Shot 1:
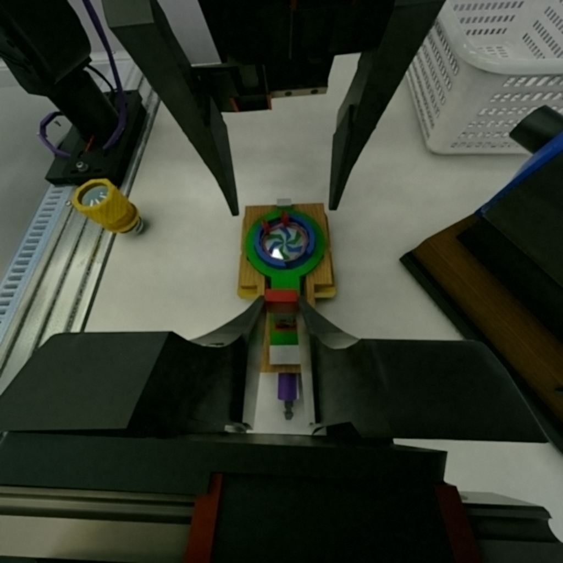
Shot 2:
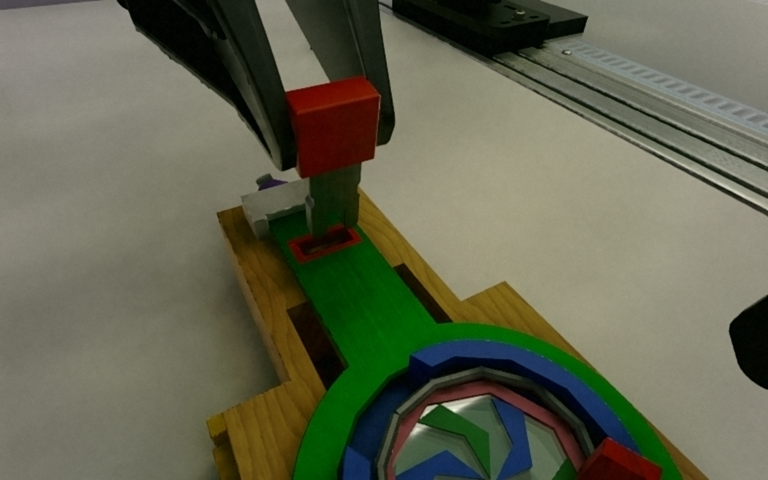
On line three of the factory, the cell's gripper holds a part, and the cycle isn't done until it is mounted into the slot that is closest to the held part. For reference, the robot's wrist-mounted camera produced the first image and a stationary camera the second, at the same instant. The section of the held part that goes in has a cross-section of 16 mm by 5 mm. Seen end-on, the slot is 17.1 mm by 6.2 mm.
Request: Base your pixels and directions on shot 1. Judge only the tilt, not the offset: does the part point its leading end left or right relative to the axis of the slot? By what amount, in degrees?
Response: left, 1°

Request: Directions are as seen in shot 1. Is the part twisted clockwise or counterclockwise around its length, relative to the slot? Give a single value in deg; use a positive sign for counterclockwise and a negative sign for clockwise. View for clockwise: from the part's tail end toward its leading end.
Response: -2

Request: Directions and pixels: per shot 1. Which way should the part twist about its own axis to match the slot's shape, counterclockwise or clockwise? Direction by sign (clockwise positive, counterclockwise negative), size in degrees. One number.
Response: -2

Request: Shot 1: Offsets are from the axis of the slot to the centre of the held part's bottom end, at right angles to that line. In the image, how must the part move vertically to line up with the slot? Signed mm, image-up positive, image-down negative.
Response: -1.7 mm

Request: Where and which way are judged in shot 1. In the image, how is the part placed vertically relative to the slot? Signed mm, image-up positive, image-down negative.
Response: +1.7 mm

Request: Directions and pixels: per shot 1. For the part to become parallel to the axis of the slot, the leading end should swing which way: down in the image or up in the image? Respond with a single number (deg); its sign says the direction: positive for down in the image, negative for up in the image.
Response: -10

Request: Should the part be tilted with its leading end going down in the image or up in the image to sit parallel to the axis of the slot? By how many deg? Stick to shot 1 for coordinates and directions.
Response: up, 10°
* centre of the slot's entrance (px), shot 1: x=286, y=324
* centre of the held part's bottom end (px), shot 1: x=283, y=321
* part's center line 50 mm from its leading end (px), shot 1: x=281, y=296
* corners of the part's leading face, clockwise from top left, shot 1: x=275, y=319, x=291, y=320, x=291, y=323, x=274, y=323
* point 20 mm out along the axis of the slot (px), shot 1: x=285, y=320
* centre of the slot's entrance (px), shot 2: x=325, y=241
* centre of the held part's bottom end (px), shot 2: x=333, y=231
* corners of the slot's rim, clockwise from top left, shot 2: x=297, y=244, x=344, y=227, x=352, y=238, x=304, y=256
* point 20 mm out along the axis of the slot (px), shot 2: x=320, y=193
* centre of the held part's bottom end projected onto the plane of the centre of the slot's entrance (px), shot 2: x=334, y=242
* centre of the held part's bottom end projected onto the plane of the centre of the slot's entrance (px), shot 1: x=283, y=322

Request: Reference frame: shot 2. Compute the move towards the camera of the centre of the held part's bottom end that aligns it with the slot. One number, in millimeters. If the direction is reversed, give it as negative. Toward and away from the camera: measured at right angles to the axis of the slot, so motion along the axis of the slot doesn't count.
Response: -0.7
